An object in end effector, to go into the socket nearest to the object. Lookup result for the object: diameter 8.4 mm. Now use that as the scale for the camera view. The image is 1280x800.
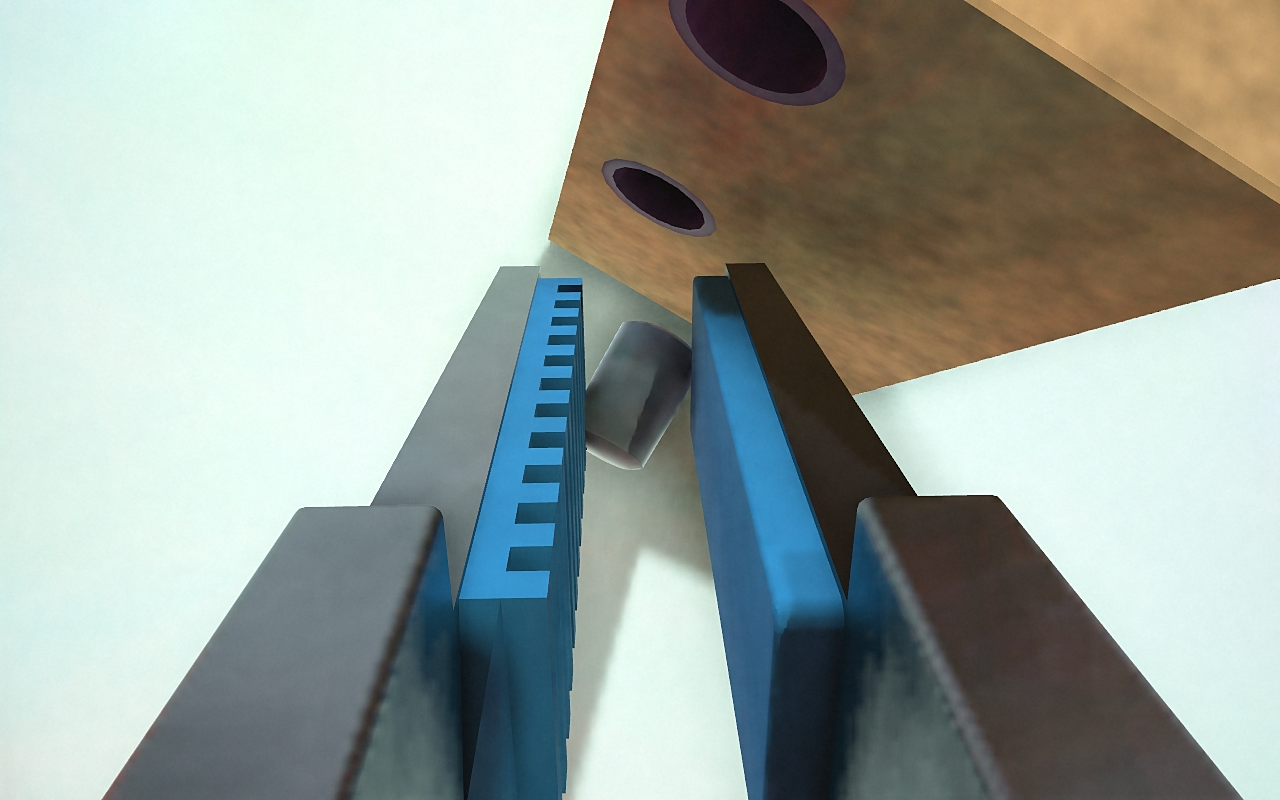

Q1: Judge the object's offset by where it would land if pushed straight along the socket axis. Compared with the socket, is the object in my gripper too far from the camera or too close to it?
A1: It's too far from the camera.

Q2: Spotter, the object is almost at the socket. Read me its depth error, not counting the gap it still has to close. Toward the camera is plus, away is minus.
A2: -2.2 mm

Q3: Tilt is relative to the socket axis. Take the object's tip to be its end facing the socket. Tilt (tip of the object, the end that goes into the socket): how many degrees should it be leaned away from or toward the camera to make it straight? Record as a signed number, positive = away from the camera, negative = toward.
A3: -4°

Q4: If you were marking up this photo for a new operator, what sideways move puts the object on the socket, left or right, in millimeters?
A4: Left, 6.9 mm

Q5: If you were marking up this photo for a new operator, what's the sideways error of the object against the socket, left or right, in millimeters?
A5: Right, 6.9 mm

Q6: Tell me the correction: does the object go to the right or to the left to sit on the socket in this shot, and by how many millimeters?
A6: To the left, 6.9 millimeters
